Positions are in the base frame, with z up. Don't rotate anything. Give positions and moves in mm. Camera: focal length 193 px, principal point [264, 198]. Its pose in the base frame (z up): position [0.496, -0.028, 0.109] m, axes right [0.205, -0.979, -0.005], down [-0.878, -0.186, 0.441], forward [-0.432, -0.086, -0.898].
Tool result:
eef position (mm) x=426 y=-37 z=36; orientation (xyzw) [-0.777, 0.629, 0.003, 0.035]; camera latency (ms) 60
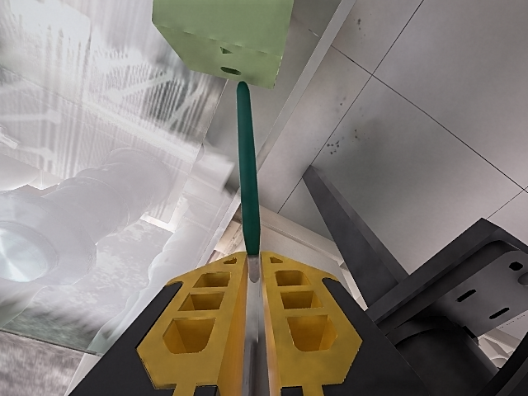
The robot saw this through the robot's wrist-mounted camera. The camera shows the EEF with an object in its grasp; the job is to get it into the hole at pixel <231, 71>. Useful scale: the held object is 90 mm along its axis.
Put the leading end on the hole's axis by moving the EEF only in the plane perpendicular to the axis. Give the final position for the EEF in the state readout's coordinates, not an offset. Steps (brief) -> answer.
Now at x=426 y=-37 z=36
Move by x=1 y=4 z=3
x: 426 + 1 = 427
y: -37 + 4 = -33
z: 36 + 3 = 39
So: x=427 y=-33 z=39
